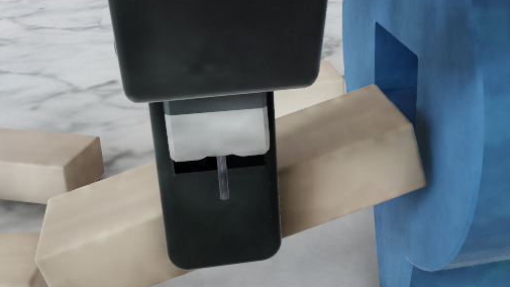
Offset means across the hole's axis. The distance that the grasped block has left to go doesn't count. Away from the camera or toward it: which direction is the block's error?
Toward the camera.

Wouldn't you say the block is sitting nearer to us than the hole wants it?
Yes

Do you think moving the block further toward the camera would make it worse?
Yes

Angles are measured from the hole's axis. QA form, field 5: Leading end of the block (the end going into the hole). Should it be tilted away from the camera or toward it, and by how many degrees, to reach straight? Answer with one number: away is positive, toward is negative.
7°

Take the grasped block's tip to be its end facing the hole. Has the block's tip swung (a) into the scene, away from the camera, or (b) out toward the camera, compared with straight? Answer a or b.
b

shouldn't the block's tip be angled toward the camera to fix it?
no

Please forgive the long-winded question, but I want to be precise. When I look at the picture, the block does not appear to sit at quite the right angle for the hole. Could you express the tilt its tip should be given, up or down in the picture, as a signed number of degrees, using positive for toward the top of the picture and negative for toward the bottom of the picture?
-13°

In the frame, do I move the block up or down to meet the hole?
up
